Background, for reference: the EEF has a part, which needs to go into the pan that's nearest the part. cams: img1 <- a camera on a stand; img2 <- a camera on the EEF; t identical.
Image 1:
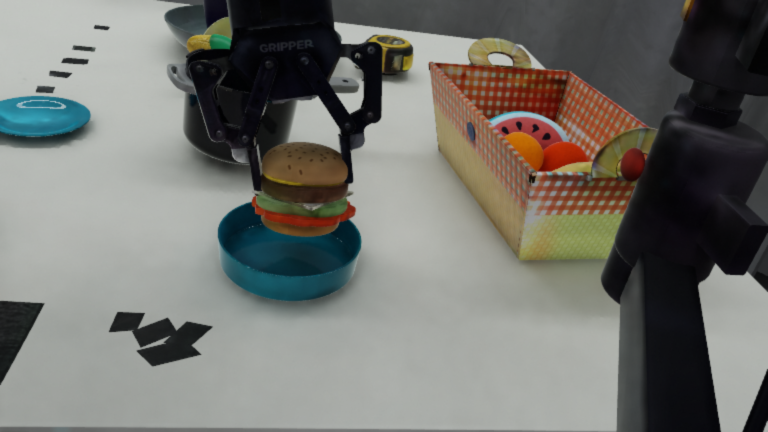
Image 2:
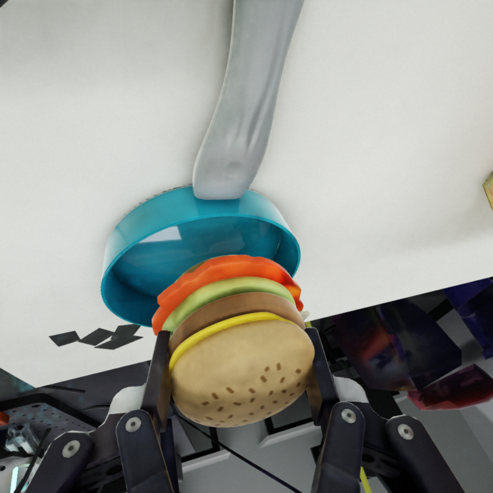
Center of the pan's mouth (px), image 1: (291, 234)
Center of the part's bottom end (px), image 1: (299, 224)
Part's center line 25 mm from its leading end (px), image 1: (302, 194)
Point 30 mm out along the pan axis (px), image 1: (294, 202)
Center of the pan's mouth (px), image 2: (208, 283)
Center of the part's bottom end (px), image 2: (221, 292)
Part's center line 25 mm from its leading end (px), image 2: (232, 329)
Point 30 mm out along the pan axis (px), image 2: (219, 331)
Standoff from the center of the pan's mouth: 9 mm
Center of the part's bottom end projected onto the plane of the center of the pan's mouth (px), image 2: (218, 279)
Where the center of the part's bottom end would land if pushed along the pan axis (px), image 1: (298, 233)

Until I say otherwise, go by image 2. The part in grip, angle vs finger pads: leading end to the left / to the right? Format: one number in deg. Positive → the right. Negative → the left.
-13

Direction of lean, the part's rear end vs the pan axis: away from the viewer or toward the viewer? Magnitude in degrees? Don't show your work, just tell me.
Toward, 12°

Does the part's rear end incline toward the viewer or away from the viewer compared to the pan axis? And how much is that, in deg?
Toward, 12°

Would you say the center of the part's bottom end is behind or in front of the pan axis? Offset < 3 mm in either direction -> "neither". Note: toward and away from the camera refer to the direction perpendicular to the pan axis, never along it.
neither

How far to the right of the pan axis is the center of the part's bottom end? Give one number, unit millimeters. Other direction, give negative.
+6

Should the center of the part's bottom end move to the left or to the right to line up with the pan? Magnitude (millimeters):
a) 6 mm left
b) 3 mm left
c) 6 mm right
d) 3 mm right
a
